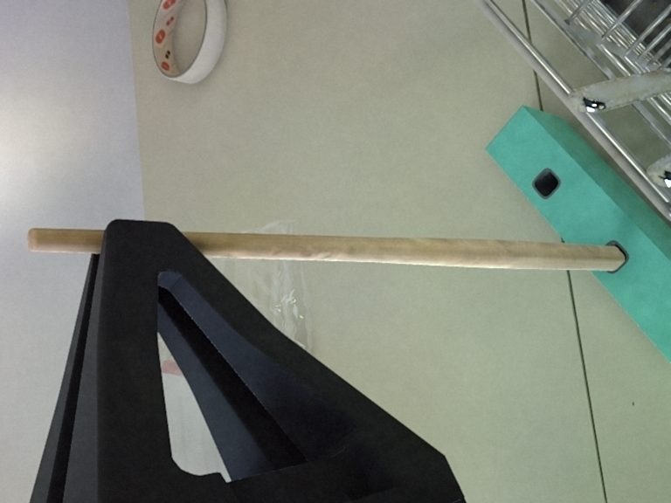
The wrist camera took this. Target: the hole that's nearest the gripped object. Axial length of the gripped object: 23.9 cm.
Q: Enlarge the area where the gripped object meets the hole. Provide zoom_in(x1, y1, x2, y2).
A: zoom_in(571, 220, 671, 320)
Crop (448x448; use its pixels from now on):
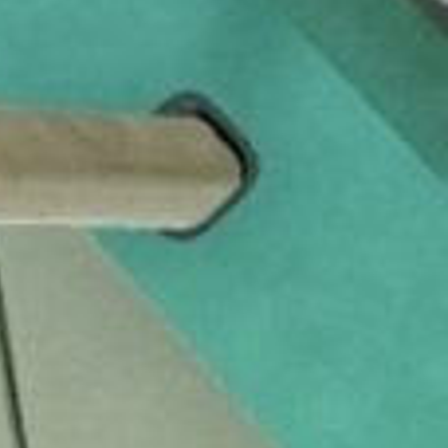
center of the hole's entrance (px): (184, 166)
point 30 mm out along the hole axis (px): (42, 159)
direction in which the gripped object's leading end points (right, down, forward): [0.73, 0.02, 0.68]
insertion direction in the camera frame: [0.70, 0.02, 0.71]
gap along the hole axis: 5.8 mm
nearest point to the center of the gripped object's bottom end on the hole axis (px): (159, 165)
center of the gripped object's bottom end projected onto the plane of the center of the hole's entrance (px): (217, 173)
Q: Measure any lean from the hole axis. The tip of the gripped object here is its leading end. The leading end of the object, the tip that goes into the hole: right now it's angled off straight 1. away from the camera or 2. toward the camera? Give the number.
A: 2
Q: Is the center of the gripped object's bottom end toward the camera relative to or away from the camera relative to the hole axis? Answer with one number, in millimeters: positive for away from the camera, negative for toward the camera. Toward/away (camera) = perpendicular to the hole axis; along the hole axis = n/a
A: -3.2
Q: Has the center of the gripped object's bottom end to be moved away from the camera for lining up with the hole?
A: yes
